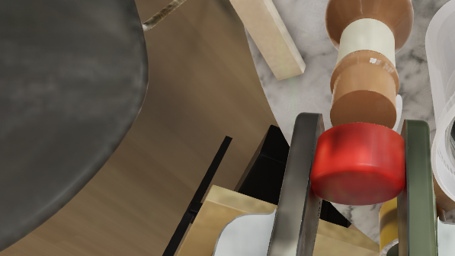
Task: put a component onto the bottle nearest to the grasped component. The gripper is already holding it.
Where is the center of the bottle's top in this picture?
[363, 117]

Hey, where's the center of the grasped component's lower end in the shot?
[360, 146]

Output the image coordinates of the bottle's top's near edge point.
[364, 89]

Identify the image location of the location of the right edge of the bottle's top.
[397, 118]

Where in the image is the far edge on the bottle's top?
[362, 142]

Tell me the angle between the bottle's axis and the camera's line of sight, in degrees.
39

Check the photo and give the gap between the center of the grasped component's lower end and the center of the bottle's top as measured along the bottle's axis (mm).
19.8

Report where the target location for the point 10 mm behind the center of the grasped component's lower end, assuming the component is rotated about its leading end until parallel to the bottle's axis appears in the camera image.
[360, 175]

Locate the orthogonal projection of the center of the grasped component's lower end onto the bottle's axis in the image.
[362, 161]

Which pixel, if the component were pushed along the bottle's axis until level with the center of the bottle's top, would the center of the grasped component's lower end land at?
[362, 104]

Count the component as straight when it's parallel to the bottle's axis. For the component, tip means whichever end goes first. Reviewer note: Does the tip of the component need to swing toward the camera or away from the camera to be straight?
The tip needs to swing 18° away from the camera.

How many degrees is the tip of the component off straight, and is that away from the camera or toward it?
18°, toward the camera

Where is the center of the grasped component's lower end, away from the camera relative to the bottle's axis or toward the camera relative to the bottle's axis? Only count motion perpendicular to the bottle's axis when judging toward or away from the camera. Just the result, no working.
Toward

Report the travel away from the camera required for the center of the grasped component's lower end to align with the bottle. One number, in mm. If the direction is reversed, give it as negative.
5.7
